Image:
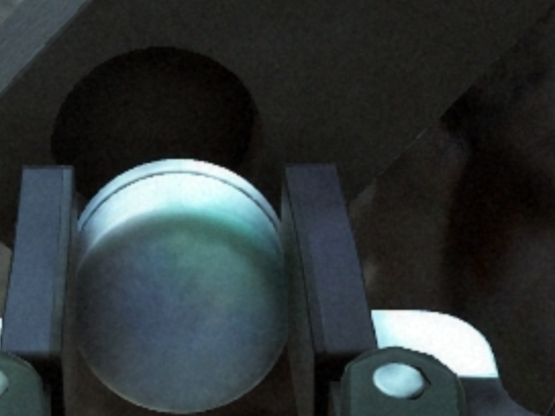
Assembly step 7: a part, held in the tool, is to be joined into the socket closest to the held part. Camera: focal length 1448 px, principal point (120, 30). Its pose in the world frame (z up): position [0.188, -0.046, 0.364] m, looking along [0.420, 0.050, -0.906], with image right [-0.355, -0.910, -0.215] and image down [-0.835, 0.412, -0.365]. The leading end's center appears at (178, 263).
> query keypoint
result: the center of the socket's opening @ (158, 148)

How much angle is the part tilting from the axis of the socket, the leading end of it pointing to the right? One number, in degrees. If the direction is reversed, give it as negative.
3.5
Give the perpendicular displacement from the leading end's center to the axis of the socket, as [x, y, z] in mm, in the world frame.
[7.3, -3.2, 7.0]
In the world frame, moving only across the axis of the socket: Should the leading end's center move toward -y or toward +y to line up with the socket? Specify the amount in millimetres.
3.2 mm -y
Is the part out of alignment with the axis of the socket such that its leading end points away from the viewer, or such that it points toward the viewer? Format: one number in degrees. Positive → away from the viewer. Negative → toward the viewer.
7.1
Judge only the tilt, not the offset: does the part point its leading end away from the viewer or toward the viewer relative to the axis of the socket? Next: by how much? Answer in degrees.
7.1° away
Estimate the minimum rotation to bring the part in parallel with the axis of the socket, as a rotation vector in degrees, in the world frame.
[2, -8, 2]
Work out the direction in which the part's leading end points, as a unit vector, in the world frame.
[0.59, -0.04, -0.81]
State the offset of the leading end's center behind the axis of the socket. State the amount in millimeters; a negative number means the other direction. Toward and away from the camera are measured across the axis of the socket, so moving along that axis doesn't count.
10.4
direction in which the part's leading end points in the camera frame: [0.00, -0.21, 0.98]
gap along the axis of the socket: 14.1 mm
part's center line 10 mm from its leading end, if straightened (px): (189, 301)
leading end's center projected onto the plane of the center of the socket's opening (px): (166, 217)
